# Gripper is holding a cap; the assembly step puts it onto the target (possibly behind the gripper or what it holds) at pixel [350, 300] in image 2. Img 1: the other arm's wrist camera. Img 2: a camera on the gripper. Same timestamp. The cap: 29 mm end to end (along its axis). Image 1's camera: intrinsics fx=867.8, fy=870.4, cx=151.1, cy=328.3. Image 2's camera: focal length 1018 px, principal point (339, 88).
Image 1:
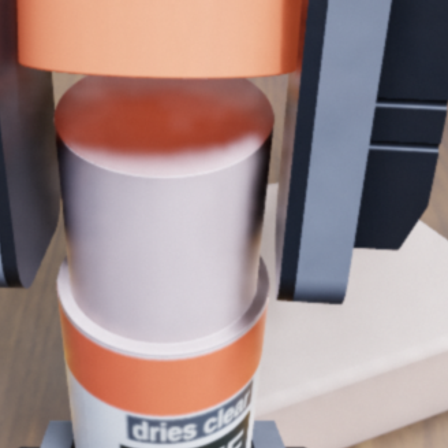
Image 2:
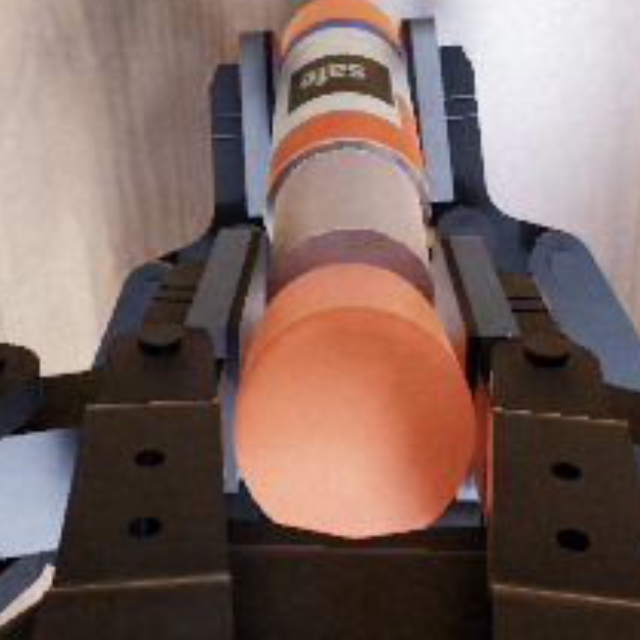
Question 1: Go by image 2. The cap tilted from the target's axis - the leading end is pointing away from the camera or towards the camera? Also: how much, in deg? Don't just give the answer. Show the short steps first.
Leading end at (349, 362)
20 mm back along its center line: (352, 407)
If it were straight, that would be at (353, 471)
The difference has a component of 53.9 px towards the camera
At about 6.64 px/mm, that's 53.9 / 6.64 = 8.1 mm
Its back end leans asin(8.1 / 20) = 24° that way, so its leading end points away from the camera
So: 24 degrees away

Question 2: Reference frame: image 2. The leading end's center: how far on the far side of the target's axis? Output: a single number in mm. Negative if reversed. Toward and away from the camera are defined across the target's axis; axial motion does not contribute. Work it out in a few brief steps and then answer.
Image 2: leading end at (349, 362), target at (350, 300)
Image 1: leading end at (157, 64), target at (164, 111)
Let g be the gap along the axis, d the offset away from image 2's camera, and s the offset to the right in image 2
s ≈ -0.5 mm
In image 2 it looks 8.2 mm out along the axis: 0.58 g + 0.82 d = 8.2
In image 1 it looks 4.5 mm out along the axis: 0.85 g - 0.52 d - 0.02 s = 4.5
Solving: g = 8.0 mm, d = 4.4 mm
So: 4.4
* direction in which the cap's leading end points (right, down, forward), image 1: [-0.02, 0.93, 0.37]
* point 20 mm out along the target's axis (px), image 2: (354, 396)
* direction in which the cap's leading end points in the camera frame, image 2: [-0.01, 0.01, 1.00]
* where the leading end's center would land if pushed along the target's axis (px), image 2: (348, 326)
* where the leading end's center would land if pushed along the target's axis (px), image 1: (157, 134)

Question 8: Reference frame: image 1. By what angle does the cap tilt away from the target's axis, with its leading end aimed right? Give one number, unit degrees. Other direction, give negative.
-1
